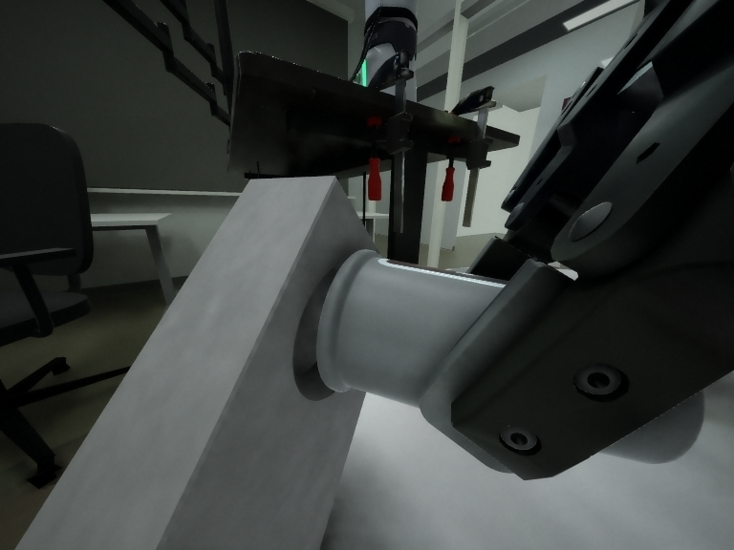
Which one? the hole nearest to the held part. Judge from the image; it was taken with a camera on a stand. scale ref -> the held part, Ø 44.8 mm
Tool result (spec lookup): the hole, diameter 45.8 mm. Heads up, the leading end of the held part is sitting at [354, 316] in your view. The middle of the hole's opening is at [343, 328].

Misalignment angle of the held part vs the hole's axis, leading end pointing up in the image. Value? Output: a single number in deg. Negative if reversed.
-1

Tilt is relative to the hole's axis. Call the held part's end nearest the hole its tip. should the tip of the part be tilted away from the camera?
yes
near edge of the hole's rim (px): [300, 318]
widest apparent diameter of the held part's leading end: 142 px
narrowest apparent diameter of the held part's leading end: 57 px
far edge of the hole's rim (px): [368, 333]
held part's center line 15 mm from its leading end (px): [398, 327]
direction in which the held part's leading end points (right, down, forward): [-0.91, -0.16, 0.38]
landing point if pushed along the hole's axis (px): [346, 313]
